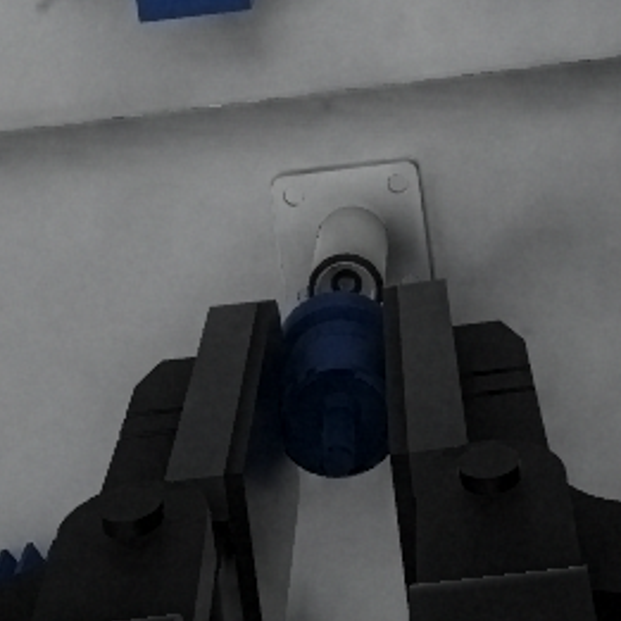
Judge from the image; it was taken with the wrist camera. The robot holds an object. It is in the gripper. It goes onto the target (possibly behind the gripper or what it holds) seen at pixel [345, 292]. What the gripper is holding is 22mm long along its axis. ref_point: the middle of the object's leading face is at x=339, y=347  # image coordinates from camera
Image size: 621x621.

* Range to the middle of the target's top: 19.9 cm

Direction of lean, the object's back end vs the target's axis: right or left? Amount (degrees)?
Right, 3°
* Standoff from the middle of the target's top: 4.2 mm
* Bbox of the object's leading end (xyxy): [276, 289, 402, 405]

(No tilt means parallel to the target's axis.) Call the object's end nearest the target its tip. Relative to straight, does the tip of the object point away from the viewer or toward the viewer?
toward

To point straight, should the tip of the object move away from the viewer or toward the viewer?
away
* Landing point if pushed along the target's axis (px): x=341, y=331
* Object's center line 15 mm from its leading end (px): x=338, y=424

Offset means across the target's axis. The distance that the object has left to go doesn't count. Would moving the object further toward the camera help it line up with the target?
Yes
